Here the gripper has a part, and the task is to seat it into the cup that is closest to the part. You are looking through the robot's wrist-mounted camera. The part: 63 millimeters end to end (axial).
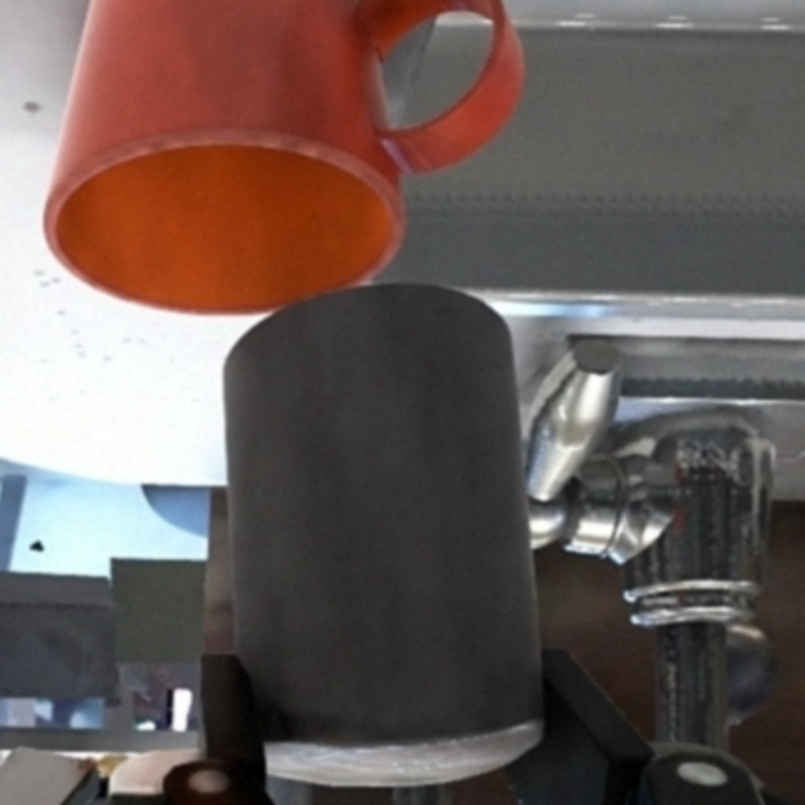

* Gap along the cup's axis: 24 mm

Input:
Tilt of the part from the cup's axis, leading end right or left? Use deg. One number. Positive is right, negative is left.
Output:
-4

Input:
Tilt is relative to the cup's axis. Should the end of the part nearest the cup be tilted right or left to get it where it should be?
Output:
right

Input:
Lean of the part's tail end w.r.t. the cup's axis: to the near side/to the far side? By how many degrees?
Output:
Near side, 7 degrees

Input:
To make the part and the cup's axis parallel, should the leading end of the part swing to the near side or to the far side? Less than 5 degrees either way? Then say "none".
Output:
Near side
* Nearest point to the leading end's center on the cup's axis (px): x=219, y=383

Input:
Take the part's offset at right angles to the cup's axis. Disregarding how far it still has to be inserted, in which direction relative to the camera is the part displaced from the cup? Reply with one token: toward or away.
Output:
toward
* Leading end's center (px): x=363, y=362
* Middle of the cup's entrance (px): x=222, y=241
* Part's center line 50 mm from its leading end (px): x=387, y=681
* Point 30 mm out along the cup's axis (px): x=218, y=420
